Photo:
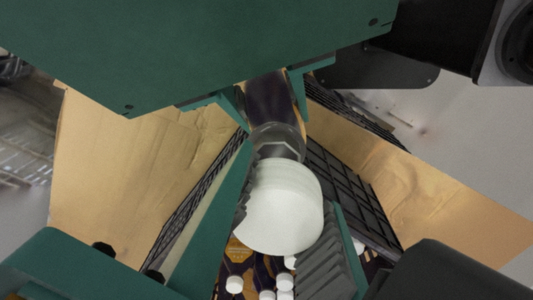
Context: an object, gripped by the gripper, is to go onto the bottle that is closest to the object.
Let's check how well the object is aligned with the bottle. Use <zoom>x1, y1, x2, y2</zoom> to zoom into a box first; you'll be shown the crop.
<zoom>210, 90, 380, 260</zoom>
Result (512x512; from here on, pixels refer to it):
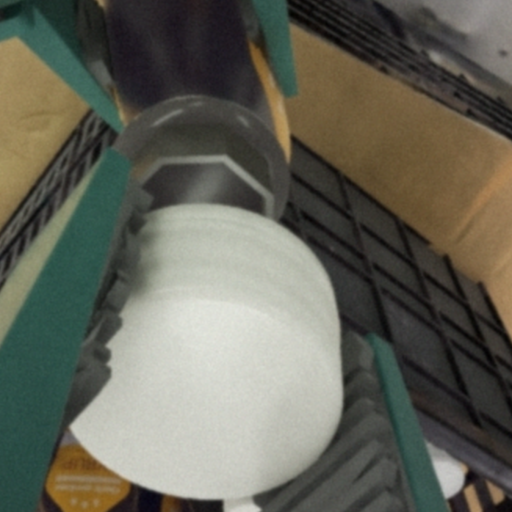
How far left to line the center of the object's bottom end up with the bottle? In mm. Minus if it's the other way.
2.0
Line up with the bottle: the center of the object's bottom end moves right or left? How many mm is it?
2.0 mm left
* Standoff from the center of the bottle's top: 37.1 mm
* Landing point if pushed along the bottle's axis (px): (207, 193)
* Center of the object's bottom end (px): (206, 310)
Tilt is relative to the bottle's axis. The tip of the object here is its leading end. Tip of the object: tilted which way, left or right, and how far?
4° to the right
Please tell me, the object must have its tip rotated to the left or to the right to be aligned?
To the left.
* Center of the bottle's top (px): (196, 226)
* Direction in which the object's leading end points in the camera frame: [0.11, -0.49, 0.87]
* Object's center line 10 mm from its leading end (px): (201, 357)
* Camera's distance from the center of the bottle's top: 15.4 cm
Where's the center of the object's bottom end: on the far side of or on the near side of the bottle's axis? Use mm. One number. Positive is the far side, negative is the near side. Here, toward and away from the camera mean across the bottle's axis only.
-7.2
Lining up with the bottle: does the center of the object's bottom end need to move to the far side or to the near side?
Far side
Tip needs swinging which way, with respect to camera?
Away from the camera.
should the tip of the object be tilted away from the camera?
yes
